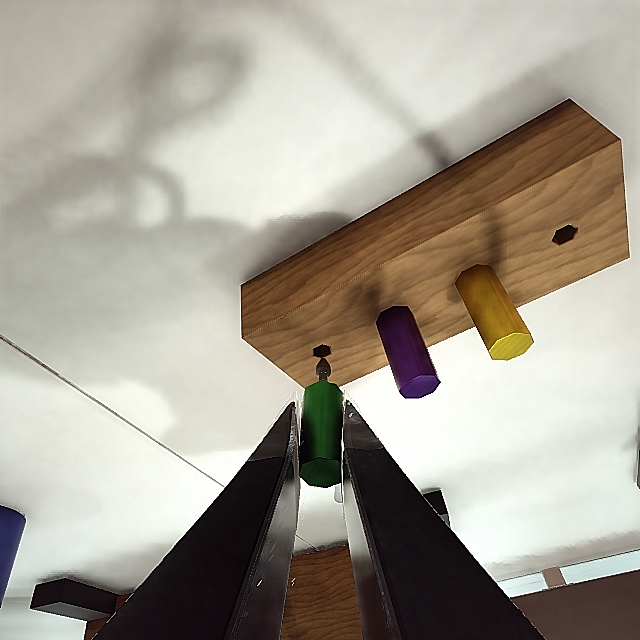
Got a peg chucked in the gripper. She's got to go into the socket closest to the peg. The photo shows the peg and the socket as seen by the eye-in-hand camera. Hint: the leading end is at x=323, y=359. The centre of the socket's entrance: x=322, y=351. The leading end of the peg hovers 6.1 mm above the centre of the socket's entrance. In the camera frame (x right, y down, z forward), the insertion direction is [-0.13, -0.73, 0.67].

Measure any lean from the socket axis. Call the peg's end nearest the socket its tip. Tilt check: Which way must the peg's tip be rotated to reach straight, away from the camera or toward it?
The tip must be rotated 14° toward the camera.

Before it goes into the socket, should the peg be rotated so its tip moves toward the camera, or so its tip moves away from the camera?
It should be rotated so its tip moves toward the camera.

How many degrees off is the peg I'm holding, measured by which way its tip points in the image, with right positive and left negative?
6°

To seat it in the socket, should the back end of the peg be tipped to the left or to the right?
right

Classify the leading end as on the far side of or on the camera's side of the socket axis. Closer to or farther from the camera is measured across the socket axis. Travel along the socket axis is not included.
Camera's side

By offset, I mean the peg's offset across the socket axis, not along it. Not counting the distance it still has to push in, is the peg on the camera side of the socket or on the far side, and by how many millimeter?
On the camera side, 3.9 mm.
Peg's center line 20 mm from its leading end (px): x=323, y=405
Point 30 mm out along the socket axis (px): x=336, y=434
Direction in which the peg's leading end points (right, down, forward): [0.01, -0.56, 0.83]
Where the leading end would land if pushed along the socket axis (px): x=320, y=344
